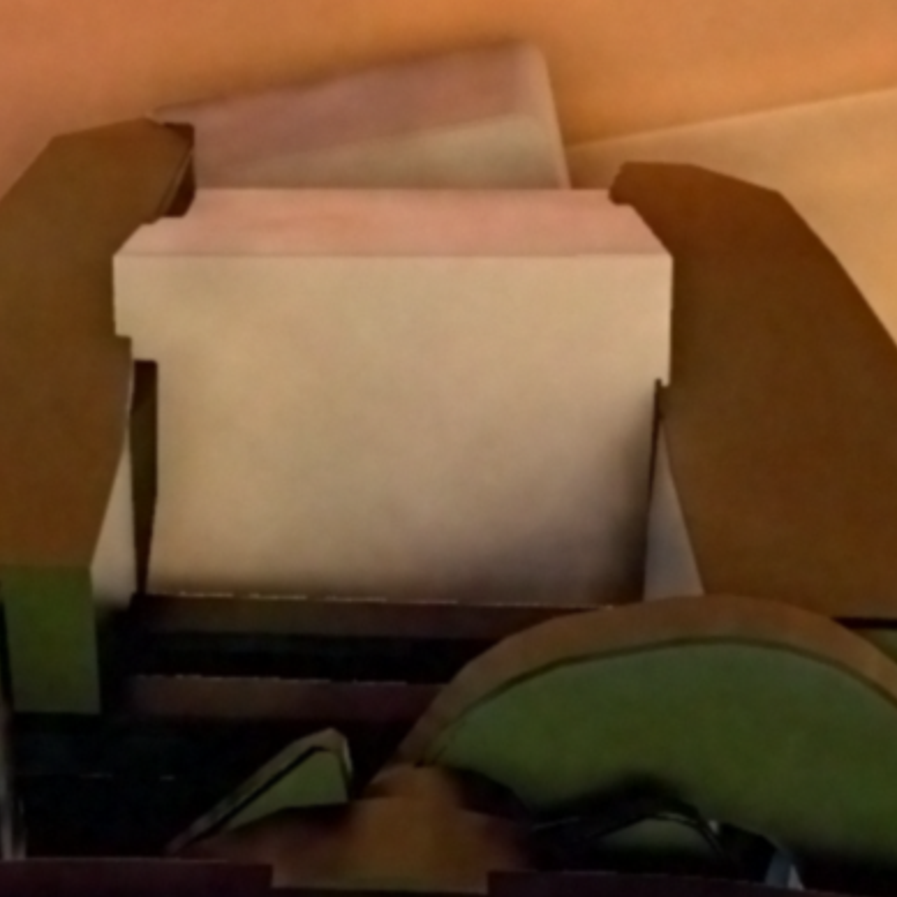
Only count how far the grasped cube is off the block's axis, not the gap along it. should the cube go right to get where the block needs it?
no

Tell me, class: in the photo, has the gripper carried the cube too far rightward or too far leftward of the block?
It has carried it too far rightward.

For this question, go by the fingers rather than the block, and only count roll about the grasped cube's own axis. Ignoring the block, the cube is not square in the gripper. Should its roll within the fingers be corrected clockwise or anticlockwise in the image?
Clockwise

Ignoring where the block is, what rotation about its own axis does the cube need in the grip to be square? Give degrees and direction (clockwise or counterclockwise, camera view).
2.0° clockwise

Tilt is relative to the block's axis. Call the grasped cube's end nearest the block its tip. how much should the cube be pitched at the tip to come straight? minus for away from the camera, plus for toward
+21.0°

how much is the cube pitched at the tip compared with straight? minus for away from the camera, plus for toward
-21.0°

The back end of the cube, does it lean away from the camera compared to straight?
No

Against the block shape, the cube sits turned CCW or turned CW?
CW
